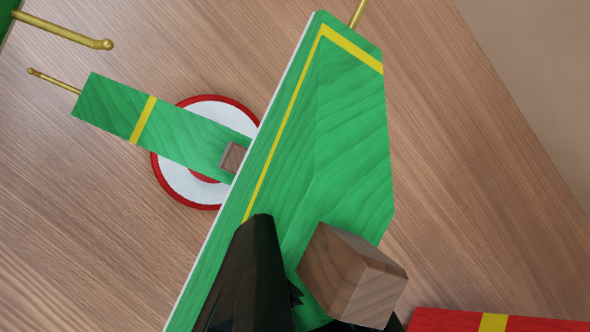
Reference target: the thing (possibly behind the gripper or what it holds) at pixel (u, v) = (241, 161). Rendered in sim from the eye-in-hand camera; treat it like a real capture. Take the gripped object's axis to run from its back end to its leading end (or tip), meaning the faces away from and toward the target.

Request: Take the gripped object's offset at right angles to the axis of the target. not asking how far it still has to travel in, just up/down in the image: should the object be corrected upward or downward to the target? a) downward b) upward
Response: b
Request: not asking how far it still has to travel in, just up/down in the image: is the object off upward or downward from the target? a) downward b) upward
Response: a
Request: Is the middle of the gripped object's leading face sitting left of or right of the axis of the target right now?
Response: Right
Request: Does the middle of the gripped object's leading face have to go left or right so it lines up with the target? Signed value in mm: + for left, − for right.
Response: 3.5
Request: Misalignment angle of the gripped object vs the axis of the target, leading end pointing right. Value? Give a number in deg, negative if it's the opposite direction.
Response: -6
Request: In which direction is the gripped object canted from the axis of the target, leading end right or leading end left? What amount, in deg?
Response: Left, 6°
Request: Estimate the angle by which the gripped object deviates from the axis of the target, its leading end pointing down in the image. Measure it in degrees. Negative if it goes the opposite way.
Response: -11
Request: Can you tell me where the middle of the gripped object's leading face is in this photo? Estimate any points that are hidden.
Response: [265, 191]
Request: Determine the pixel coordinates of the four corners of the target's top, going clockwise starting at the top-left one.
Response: [234, 142], [259, 154], [248, 179], [222, 168]
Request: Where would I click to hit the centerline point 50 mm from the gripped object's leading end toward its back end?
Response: [328, 253]
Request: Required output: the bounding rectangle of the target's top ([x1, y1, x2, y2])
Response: [222, 142, 259, 179]
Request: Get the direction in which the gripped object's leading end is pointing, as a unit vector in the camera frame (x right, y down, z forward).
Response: [-0.38, -0.25, 0.89]
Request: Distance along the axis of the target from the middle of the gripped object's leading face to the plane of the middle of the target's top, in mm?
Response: Unclear when looking along the axis: roughly 24 to 43 mm. A side view would settle it.
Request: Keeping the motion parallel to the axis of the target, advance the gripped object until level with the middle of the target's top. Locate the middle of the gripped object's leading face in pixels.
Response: [248, 181]
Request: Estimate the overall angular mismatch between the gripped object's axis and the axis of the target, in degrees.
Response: 13°
